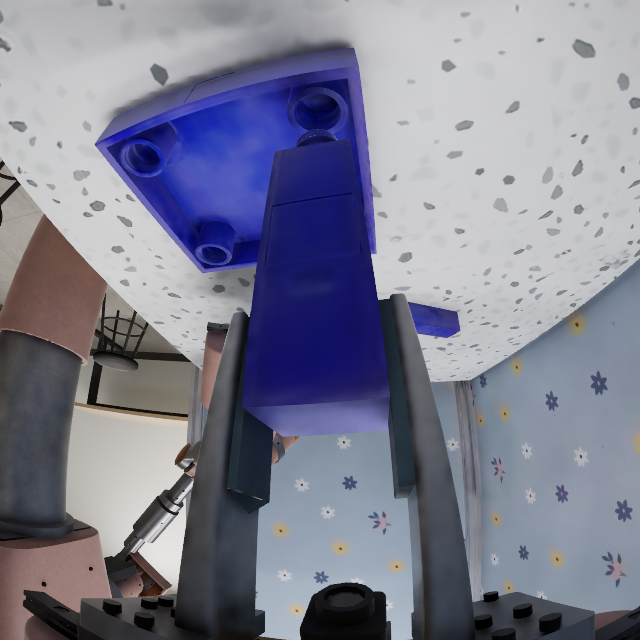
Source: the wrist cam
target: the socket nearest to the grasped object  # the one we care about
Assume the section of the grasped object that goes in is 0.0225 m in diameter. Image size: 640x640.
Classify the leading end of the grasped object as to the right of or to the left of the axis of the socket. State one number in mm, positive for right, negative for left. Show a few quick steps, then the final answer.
Leading end at (317, 147), socket at (317, 113)
Gap along the axis ≈ 27.9 mm
Pushed straight in, it lands at (318, 118)
Its miss has a component of 1.1 px right
Scale that way ≈ 1.88 px/mm
Offset = 1.1 / 1.88 = 0.6 mm
Answer: +0.6
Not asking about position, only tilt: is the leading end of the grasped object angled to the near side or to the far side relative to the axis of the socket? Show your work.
If it were straight, the grasped object would be seen about 35° from end-on
It's seen about 28° from end-on
Its back end leans 35 - 28 = 7° to the near side, so its leading end points to the far side
Answer: Far side
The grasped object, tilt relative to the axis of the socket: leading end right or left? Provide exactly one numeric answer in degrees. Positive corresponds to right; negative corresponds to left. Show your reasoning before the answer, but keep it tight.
Leading end at (317, 147)
50 mm back along its center line: (319, 210)
If it were straight, that would be at (316, 223)
The difference has a component of 3.1 px right
At about 2.69 px/mm, that's 3.1 / 2.69 = 1.2 mm
Its back end leans asin(1.2 / 50) = 1° that way, so its leading end points left
Answer: -1
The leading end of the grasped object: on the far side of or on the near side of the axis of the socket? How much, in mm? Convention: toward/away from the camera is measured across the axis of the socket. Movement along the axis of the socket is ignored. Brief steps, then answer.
Leading end at (317, 147), socket at (317, 113)
Gap along the axis ≈ 27.9 mm
Pushed straight in, it lands at (318, 118)
Its miss has a component of 5.5 px to the far side
Scale that way ≈ 1.52 px/mm
Offset = 5.5 / 1.52 = 3.6 mm
Answer: 3.6 mm to the far side
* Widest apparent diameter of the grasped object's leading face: 43 px
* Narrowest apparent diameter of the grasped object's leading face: 36 px
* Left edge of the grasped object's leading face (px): (295, 147)
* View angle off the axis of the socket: 30 degrees
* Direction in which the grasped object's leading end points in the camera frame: [-0.02, -0.85, 0.53]
